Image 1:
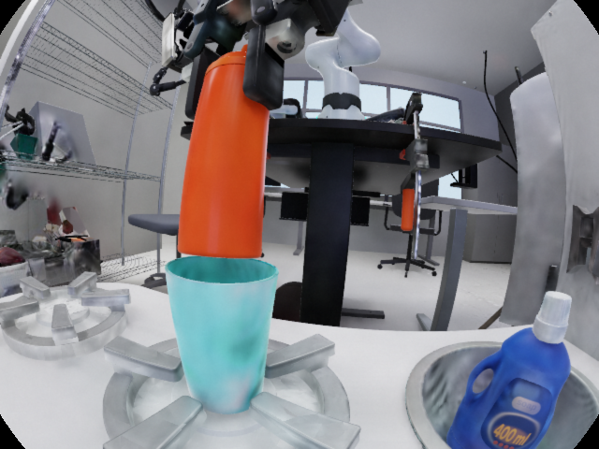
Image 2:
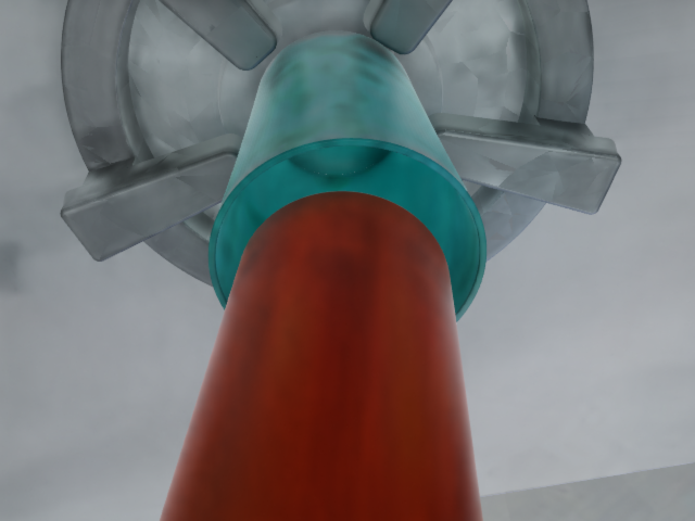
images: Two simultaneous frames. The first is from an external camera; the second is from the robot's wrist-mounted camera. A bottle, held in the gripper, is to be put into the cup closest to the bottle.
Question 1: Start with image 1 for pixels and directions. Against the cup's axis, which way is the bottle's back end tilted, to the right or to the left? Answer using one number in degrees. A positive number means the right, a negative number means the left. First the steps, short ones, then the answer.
Leading end at (219, 255)
50 mm back along its center line: (230, 143)
If it were straight, that would be at (228, 137)
The difference has a component of 2.8 px to the right
At about 2.26 px/mm, that's 2.8 / 2.26 = 1.2 mm
Its back end leans asin(1.2 / 50) = 1° that way, so its leading end points to the left
So: 1
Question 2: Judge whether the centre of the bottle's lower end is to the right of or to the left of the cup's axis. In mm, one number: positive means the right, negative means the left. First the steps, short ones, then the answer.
Leading end at (219, 255), cup at (221, 266)
Gap along the axis ≈ 4.8 mm
Pushed straight in, it lands at (219, 266)
Its miss has a component of 2.6 px to the left
Scale that way ≈ 2.32 px/mm
Offset = 2.6 / 2.32 = 1.1 mm
So: -1.1
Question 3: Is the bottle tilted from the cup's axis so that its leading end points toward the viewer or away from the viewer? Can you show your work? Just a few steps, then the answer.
If it were straight, the bottle would be seen about 78° from end-on
It's seen about 87° from end-on
Its back end leans 87 - 78 = 9° away from the viewer, so its leading end points toward the viewer
So: toward
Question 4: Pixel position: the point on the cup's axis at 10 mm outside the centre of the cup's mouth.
(222, 243)
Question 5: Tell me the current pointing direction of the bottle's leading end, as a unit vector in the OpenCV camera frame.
[-0.05, 0.99, -0.10]
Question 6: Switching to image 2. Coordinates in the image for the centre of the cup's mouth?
(348, 265)
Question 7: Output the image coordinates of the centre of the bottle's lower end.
(343, 285)
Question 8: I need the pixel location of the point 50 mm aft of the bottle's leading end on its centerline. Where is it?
(325, 502)
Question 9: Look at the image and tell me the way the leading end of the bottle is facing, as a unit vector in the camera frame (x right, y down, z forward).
[0.04, -0.46, 0.89]
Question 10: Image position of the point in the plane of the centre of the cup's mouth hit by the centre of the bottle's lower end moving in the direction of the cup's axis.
(342, 268)
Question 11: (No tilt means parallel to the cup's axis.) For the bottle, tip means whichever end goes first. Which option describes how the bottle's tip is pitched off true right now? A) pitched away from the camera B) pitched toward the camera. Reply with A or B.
A
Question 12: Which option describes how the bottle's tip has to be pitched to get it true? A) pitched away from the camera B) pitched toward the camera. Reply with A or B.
B
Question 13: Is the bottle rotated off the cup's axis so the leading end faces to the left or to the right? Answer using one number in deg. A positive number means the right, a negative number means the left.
4
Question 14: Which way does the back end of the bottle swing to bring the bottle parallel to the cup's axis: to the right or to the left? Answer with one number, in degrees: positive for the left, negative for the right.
-4
